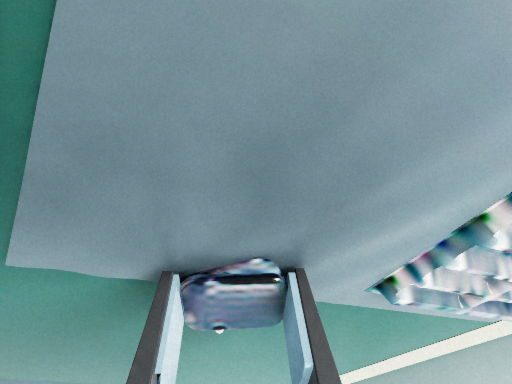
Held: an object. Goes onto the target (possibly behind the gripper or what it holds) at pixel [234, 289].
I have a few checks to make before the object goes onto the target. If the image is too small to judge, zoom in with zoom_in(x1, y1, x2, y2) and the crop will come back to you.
zoom_in(120, 144, 360, 384)
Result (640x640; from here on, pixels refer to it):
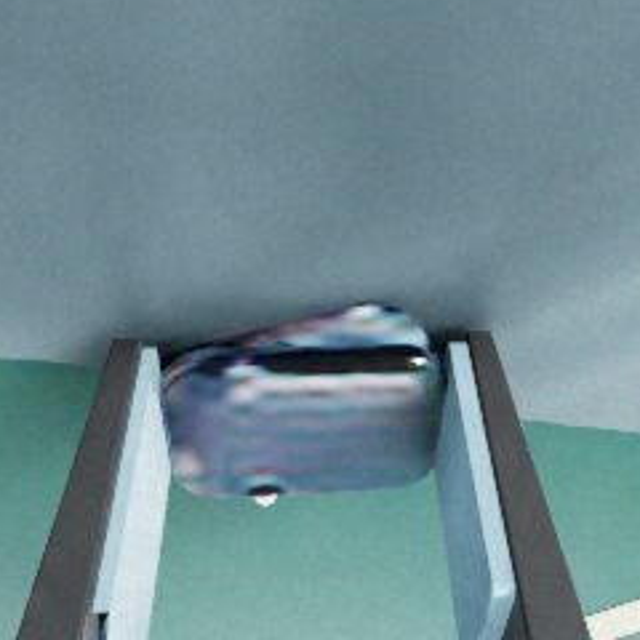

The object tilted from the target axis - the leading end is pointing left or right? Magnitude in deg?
right, 1°

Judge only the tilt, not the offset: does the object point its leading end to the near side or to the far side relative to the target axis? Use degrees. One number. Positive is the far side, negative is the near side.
11

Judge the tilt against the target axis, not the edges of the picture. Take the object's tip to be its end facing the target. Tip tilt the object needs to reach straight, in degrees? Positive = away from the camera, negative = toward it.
-11°

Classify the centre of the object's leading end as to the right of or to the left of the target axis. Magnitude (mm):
0 mm

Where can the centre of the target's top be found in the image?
(304, 389)

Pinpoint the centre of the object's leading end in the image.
(305, 412)

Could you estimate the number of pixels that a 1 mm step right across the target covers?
5.9

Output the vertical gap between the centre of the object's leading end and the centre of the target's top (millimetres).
4 mm

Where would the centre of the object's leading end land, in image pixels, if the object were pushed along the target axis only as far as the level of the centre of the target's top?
(304, 389)

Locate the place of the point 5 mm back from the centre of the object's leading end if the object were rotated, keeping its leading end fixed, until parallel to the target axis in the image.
(305, 442)
